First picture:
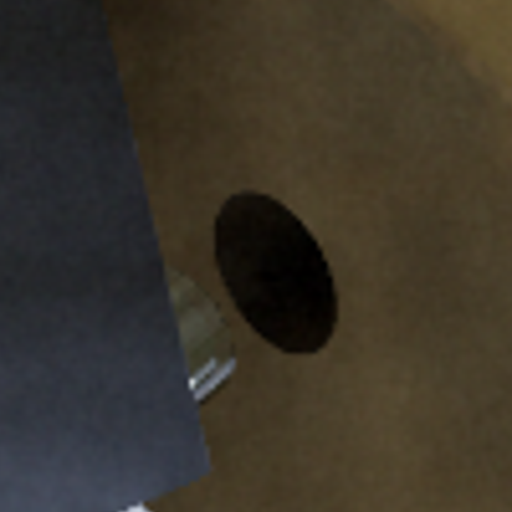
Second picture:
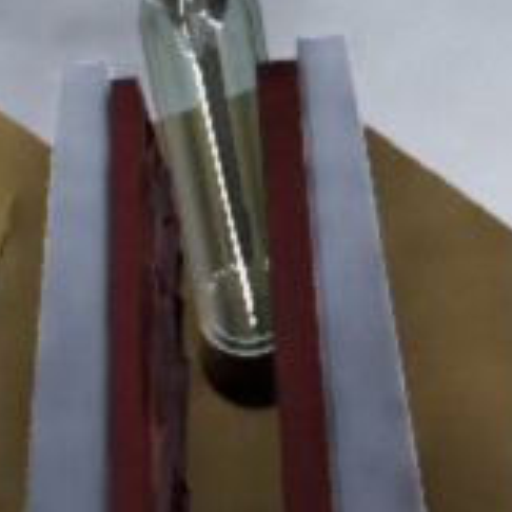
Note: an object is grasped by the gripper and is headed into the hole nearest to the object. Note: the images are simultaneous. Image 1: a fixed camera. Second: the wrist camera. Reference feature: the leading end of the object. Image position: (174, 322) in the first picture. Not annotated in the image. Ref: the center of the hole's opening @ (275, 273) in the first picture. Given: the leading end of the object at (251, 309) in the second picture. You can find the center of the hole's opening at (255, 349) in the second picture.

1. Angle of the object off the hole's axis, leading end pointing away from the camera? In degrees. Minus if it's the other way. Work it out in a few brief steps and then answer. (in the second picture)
Leading end at (251, 309)
30 mm back along its center line: (206, 57)
If it were straight, that would be at (266, 101)
The difference has a component of 43.3 px away from the camera
At about 12.34 px/mm, that's 43.3 / 12.34 = 3.5 mm
Its tail end leans asin(3.5 / 30) = 7° that way, so its leading end points towards the camera
Answer: -7

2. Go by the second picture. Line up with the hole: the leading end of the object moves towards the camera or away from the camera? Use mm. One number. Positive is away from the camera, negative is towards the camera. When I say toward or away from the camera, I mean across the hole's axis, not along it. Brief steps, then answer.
The second picture: leading end at (251, 309), hole at (255, 349)
The first picture: leading end at (174, 322), hole at (275, 273)
Let g be the gap along the axis, d the offset away from the second picture's camera, and s the offset to the right in the second picture
s ≈ -0.6 mm
In the second picture it looks 2.9 mm out along the axis: 0.43 g + 0.9 d = 2.9
In the first picture it looks 6.1 mm out along the axis: 0.82 g + 0.22 d + 0.53 s = 6.1
Solving: g = 8.0 mm, d = -0.6 mm
Answer: 0.6

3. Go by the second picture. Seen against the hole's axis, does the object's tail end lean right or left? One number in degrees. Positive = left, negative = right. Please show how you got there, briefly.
Leading end at (251, 309)
30 mm back along its center line: (206, 57)
If it were straight, that would be at (266, 101)
The difference has a component of 63.9 px left
At about 13.97 px/mm, that's 63.9 / 13.97 = 4.6 mm
Its tail end leans asin(4.6 / 30) = 9° that way, so its leading end points right
Answer: 9

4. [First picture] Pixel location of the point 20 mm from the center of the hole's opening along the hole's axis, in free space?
(5, 418)

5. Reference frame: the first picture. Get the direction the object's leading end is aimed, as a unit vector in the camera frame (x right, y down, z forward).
[0.52, -0.50, 0.69]

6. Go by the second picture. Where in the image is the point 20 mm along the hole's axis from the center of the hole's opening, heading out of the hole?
(265, 227)

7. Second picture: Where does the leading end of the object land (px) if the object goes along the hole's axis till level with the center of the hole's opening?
(247, 355)

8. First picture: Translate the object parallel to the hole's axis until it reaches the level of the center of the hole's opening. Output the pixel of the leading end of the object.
(280, 265)
